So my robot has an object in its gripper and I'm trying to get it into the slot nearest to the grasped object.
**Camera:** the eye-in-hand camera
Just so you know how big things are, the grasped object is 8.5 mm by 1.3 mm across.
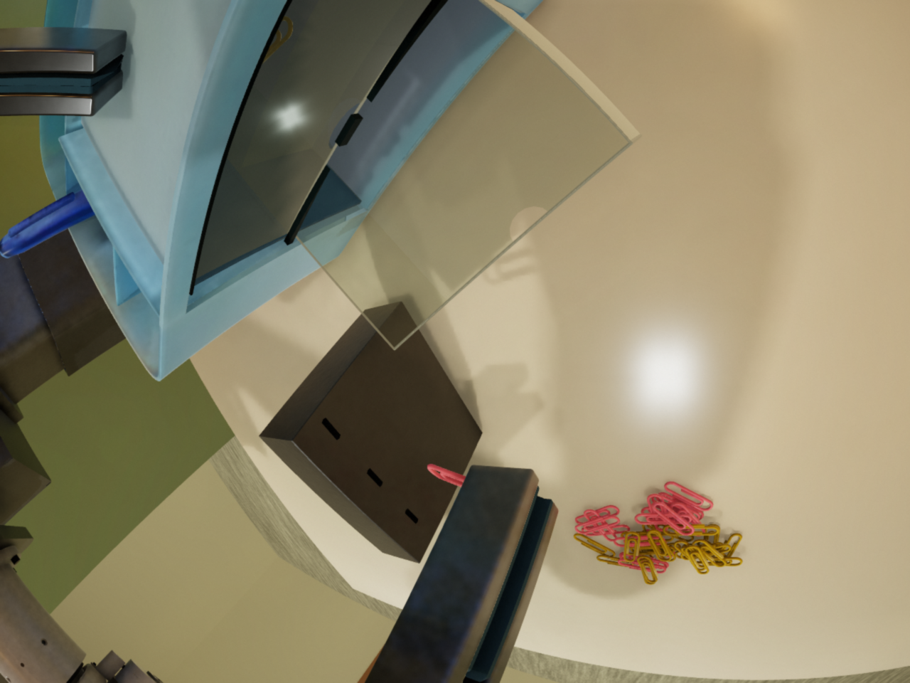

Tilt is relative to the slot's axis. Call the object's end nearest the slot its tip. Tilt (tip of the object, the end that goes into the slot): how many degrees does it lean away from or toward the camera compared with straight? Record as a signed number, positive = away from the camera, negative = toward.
6°

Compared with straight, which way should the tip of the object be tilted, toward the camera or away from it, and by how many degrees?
Toward the camera, 6°

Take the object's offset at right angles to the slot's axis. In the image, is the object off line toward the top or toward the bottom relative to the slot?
Toward the top

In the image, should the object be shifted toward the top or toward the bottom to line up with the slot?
Toward the bottom

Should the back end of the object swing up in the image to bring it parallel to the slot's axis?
yes

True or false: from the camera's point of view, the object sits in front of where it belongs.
False

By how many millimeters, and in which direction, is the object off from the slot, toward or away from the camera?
1.2 mm away from the camera
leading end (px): (429, 468)
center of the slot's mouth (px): (374, 477)
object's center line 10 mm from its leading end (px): (450, 476)
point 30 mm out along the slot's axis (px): (438, 487)
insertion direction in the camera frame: [-0.81, 0.11, 0.57]
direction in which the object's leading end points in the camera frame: [-0.71, -0.05, 0.70]
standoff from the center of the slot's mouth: 24.2 mm
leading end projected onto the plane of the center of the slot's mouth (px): (379, 463)
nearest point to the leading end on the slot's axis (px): (425, 485)
